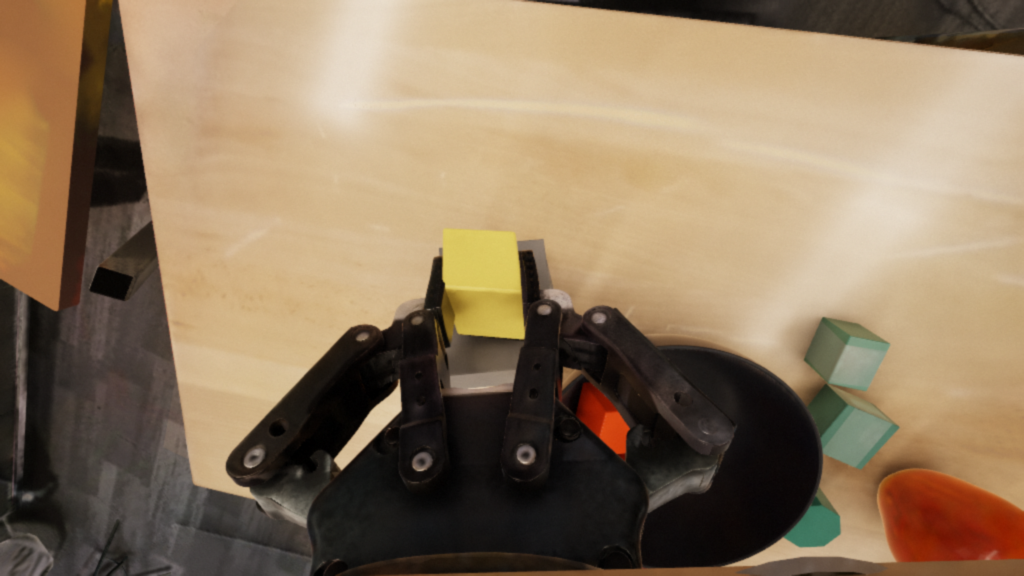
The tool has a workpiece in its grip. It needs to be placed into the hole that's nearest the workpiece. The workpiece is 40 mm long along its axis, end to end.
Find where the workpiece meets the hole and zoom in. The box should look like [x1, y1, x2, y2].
[410, 230, 590, 410]
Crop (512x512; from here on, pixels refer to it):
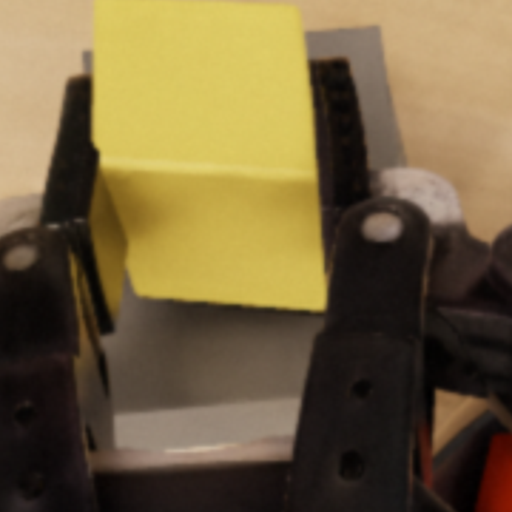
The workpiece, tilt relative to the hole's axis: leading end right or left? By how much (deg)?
Right, 0.6°
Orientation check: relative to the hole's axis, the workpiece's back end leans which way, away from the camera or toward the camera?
Away
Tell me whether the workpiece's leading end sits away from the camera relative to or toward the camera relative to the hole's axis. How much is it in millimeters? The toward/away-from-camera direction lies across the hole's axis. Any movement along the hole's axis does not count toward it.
Toward, 3.4 mm
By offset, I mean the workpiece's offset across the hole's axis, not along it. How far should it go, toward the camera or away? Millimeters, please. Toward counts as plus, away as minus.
-3.4 mm
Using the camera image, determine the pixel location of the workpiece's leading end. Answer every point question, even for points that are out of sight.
[225, 222]
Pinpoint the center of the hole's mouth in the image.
[226, 213]
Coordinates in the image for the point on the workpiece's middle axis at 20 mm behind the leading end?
[213, 156]
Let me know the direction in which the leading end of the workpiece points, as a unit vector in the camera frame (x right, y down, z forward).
[0.05, 0.57, 0.82]
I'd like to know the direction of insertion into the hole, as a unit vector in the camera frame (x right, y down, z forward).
[0.01, 0.41, 0.91]
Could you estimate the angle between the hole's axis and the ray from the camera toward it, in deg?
22.1°
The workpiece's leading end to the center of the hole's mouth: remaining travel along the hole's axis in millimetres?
4.2 mm
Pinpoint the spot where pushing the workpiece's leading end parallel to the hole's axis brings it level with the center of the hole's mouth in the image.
[226, 231]
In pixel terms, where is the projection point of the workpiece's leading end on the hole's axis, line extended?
[224, 204]
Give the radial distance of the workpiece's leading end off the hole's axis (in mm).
3.4 mm
